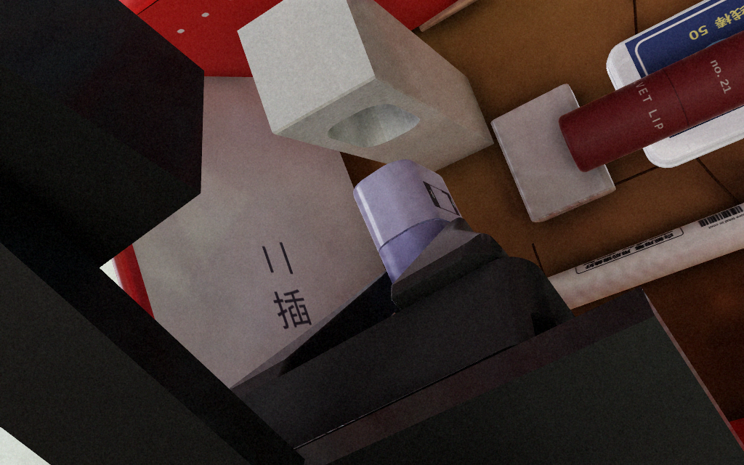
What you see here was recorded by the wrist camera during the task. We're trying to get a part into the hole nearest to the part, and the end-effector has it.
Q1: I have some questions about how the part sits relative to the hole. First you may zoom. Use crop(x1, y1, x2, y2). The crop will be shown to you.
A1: crop(260, 50, 480, 270)
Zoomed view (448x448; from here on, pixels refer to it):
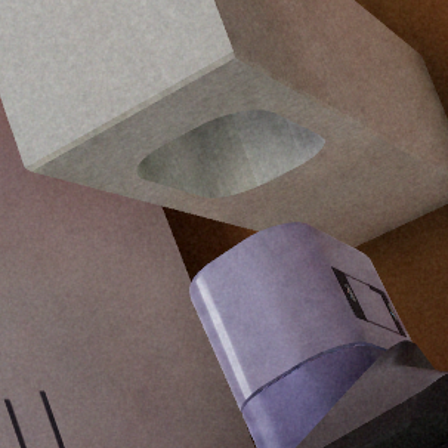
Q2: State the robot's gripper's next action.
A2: Swing the part's back end 4 deg left and 10 deg away from the camera, pivoting on its leading end. Then guide it straight in.
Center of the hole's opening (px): [235, 157]
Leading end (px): [281, 273]
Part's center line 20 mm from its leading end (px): [336, 387]
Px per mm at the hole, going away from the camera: 2.0
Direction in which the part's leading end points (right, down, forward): [-0.38, -0.86, 0.33]
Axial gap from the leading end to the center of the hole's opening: 19.7 mm
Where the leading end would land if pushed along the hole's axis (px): [237, 156]
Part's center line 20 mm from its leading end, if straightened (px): [327, 395]
